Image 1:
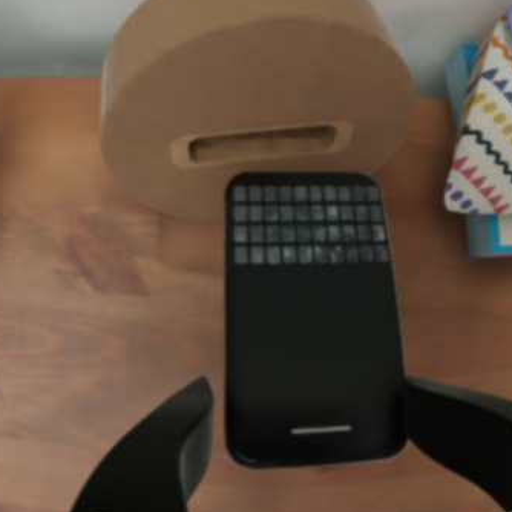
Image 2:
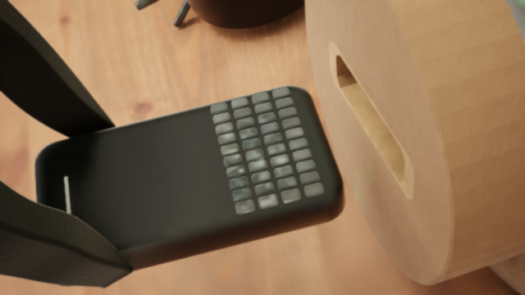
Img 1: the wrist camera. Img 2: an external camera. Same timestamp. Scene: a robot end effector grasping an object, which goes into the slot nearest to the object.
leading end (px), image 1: (301, 177)
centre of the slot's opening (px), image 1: (263, 144)
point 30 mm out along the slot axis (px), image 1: (277, 210)
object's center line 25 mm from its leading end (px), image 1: (307, 240)
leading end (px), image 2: (328, 145)
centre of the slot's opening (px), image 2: (368, 116)
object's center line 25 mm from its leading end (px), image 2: (257, 162)
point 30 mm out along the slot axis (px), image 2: (289, 140)
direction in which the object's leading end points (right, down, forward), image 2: [0.97, -0.24, 0.05]
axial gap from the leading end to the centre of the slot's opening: 19.7 mm
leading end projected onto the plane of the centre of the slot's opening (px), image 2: (381, 128)
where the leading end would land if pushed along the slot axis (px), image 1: (290, 136)
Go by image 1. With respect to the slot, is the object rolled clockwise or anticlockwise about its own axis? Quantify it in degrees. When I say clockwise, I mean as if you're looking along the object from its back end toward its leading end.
0°
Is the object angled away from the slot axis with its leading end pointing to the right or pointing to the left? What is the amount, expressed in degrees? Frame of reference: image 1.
8° right
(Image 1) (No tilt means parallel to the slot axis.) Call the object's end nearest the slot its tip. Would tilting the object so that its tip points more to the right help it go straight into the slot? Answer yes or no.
no
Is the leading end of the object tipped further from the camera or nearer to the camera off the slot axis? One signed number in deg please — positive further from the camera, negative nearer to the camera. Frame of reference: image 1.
-1
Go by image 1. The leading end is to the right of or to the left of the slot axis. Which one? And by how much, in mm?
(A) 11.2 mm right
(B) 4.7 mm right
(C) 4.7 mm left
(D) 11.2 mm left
A
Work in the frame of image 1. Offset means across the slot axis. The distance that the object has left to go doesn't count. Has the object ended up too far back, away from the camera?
No
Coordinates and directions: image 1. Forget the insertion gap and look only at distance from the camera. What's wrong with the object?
Too close to the camera.
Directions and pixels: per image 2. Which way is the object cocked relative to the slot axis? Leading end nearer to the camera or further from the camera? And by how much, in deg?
7° nearer
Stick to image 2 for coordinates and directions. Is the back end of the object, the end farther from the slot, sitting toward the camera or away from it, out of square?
Away from it
